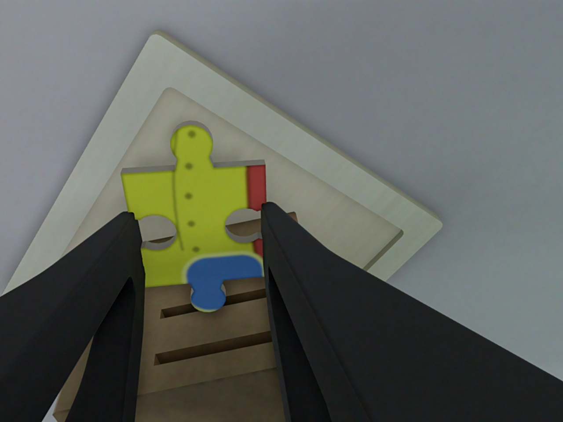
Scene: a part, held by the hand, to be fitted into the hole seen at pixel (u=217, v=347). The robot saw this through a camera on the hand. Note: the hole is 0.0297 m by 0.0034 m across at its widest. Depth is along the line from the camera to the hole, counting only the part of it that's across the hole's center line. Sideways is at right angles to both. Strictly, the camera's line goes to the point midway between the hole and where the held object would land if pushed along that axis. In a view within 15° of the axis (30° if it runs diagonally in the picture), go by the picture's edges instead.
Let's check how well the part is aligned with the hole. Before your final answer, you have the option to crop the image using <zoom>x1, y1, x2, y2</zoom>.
<zoom>30, 60, 370, 400</zoom>
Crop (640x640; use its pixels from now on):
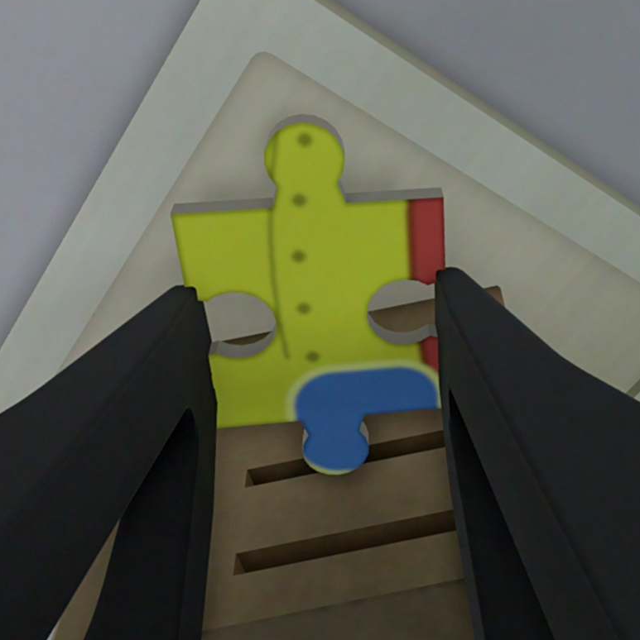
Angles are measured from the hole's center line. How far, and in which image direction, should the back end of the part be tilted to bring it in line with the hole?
10° to the left
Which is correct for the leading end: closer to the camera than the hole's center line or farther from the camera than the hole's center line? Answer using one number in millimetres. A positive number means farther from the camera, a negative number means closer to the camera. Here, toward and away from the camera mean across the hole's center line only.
9.7
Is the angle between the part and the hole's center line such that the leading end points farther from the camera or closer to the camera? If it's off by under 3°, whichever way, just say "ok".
ok
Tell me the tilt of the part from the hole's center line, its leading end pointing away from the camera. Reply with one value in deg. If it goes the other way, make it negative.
-1
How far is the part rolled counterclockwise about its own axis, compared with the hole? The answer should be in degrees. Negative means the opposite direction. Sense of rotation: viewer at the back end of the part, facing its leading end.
2
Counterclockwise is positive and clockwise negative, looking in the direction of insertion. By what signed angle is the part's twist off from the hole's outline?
+2°
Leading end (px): (338, 467)
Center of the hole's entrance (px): (353, 540)
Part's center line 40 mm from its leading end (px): (307, 185)
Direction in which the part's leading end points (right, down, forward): [0.01, 0.86, 0.51]
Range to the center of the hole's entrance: 11.5 cm
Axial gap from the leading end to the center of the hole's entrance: 3.0 mm
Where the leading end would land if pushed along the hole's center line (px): (344, 483)
